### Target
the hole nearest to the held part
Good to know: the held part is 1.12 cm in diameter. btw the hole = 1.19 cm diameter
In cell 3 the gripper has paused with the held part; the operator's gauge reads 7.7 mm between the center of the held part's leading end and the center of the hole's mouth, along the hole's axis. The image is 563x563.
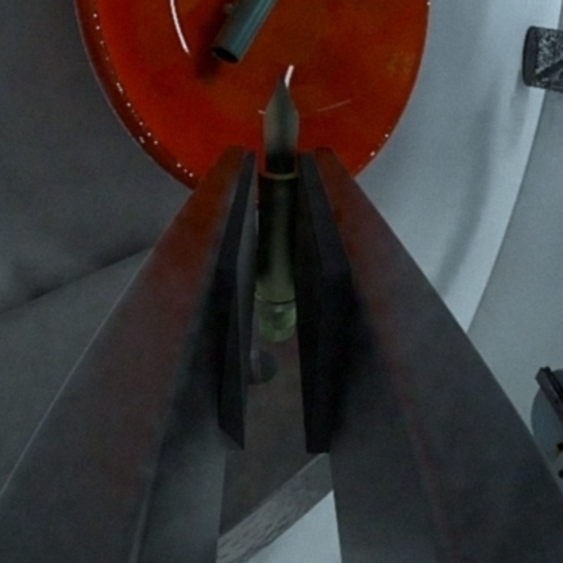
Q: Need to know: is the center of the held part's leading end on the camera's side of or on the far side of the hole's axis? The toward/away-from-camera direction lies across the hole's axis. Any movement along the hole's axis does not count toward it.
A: Far side
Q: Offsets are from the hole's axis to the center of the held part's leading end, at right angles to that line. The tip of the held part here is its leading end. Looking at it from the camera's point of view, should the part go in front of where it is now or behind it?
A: front
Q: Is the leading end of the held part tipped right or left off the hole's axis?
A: Left
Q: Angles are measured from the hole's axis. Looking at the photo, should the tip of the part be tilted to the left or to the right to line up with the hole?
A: To the right.
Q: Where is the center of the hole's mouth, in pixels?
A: [254, 367]
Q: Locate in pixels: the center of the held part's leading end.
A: [276, 330]
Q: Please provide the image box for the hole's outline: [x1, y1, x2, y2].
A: [230, 350, 278, 384]
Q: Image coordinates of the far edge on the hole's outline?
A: [253, 350]
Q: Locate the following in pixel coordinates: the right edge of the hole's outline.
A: [278, 364]
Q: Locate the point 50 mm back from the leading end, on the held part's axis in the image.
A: [281, 127]
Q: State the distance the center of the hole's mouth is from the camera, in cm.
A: 11.0 cm
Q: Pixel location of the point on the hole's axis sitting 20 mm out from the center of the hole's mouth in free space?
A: [246, 304]
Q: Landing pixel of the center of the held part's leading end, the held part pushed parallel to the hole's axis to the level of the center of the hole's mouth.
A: [278, 353]
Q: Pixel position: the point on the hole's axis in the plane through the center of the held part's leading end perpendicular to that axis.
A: [251, 345]
